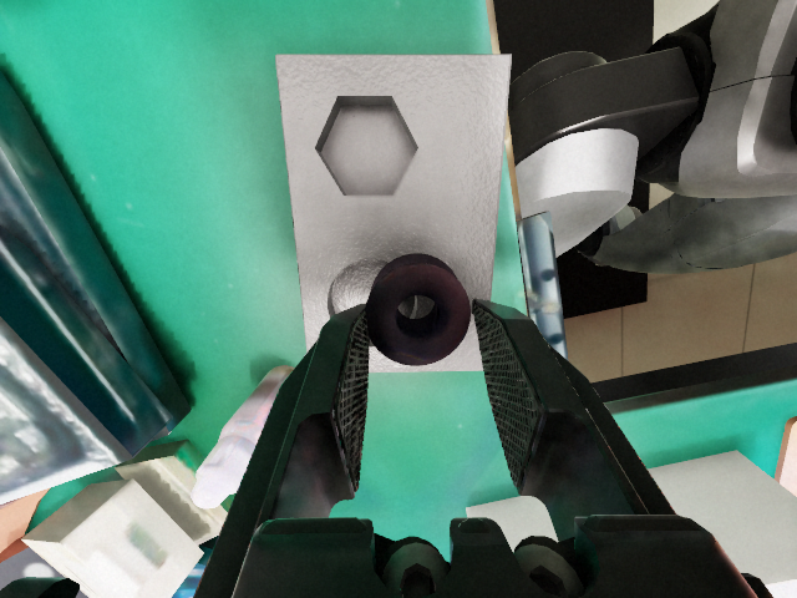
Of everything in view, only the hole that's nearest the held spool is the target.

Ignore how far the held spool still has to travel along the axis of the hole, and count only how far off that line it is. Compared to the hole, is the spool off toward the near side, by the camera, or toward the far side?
Toward the near side, 5.8 mm.

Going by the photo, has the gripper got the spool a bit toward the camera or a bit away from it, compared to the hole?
A bit toward the camera, 5.8 mm.

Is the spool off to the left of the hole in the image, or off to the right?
It's off to the right.

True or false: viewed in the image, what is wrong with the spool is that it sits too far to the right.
True
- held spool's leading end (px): (415, 300)
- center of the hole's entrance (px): (372, 305)
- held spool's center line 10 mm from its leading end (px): (417, 310)
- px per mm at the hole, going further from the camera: 2.4
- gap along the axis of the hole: 0.0124 m
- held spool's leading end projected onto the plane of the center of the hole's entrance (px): (413, 290)
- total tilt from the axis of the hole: 1°
